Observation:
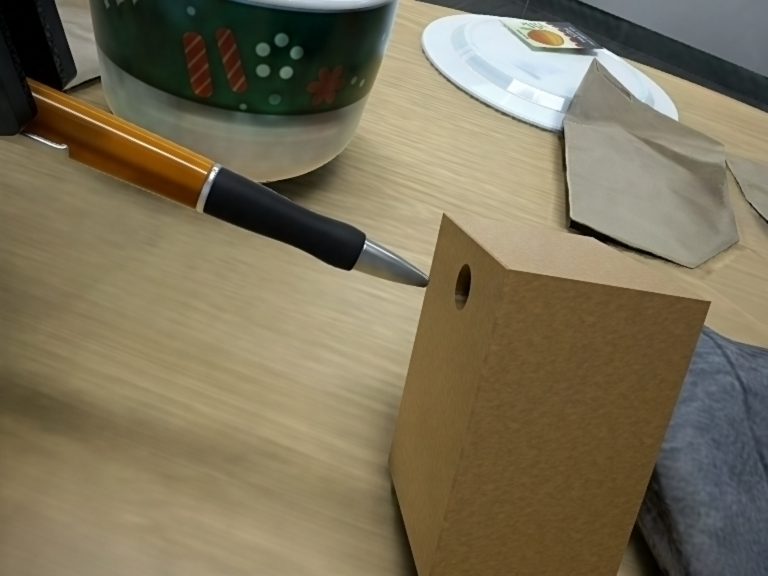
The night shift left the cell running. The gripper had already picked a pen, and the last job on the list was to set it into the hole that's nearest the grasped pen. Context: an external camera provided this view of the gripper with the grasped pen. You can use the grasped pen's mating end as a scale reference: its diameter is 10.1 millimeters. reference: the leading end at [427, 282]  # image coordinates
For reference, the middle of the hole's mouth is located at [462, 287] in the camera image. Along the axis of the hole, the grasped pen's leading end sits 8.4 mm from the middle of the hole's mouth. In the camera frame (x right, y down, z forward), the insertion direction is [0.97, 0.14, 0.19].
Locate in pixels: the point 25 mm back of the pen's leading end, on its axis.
[327, 239]
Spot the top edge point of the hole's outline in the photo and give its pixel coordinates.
[466, 263]
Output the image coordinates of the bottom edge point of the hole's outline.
[459, 310]
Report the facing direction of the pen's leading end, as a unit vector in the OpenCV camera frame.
[0.90, 0.39, 0.19]
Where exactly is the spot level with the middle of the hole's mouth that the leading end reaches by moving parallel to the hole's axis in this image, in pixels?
[462, 288]
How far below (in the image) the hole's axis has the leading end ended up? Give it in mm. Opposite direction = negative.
+0.2
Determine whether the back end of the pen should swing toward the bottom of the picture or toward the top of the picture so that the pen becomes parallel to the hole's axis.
down
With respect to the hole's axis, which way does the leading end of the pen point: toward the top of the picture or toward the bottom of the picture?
down
